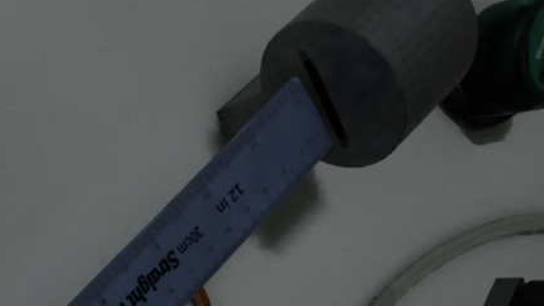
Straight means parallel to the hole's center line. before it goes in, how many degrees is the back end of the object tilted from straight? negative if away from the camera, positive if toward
-2°
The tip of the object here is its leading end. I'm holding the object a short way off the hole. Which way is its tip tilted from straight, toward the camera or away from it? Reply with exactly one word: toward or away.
toward
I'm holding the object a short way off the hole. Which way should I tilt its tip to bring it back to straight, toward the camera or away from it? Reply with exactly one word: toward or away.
away
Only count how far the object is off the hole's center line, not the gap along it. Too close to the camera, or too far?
Too far.
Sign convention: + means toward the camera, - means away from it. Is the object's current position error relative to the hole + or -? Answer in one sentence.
The error is -.
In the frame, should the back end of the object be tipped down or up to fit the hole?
up
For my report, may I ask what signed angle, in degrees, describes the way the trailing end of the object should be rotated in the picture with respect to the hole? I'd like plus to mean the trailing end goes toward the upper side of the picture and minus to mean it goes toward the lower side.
+2°
